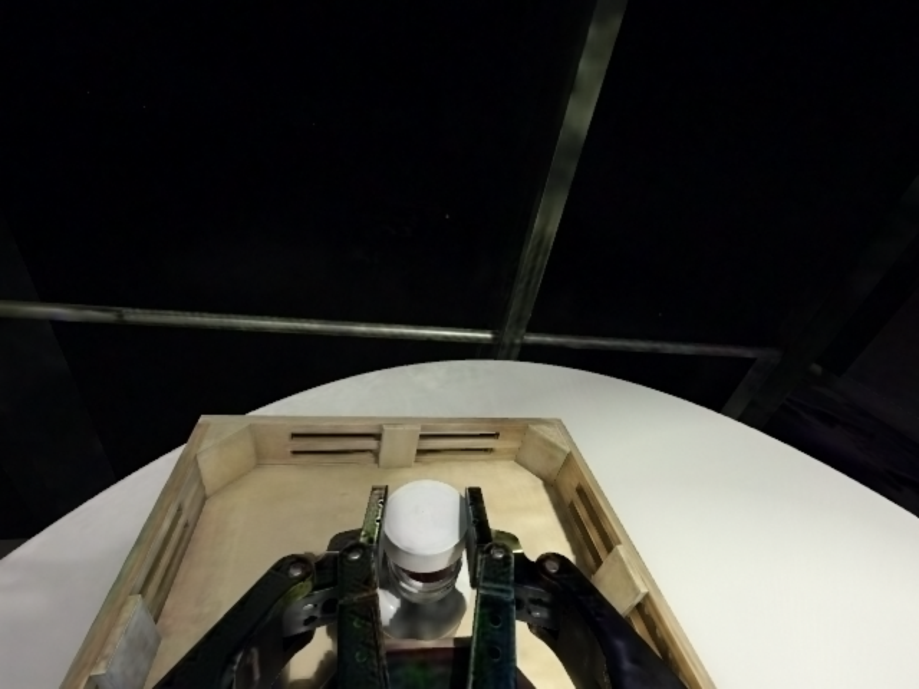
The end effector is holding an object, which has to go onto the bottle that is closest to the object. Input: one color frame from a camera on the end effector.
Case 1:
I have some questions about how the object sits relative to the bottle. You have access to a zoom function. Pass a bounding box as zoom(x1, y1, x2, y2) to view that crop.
zoom(320, 450, 490, 620)
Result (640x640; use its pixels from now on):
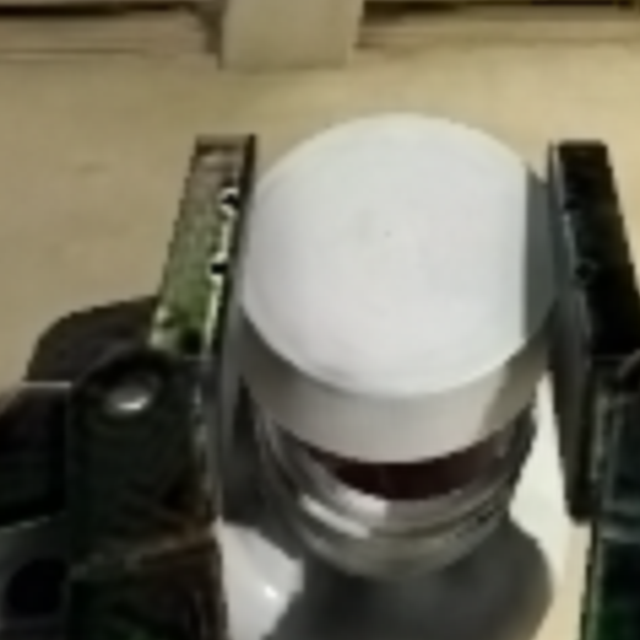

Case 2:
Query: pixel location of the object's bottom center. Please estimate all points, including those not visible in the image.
[396, 304]

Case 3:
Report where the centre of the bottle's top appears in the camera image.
[403, 368]

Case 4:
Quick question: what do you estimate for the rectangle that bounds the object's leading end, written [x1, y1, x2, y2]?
[230, 174, 559, 464]

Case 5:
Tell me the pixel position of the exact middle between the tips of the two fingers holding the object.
[399, 200]

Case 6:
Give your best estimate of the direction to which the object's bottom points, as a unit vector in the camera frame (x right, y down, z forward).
[-0.08, 0.89, 0.44]

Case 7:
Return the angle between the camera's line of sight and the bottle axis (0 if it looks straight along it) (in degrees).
30°

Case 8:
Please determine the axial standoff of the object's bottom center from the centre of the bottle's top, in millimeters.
13.3 mm

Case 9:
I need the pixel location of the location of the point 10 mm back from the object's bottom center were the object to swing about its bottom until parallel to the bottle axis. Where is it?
[409, 256]

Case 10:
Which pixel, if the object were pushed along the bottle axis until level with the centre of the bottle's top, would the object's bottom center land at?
[380, 364]

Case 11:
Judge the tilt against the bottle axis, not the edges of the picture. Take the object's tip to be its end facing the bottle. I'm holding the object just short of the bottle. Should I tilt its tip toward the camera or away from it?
Away from the camera.

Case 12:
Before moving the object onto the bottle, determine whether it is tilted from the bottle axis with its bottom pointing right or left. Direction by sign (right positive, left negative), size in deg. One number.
8

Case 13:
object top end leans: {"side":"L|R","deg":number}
{"side":"L","deg":8}
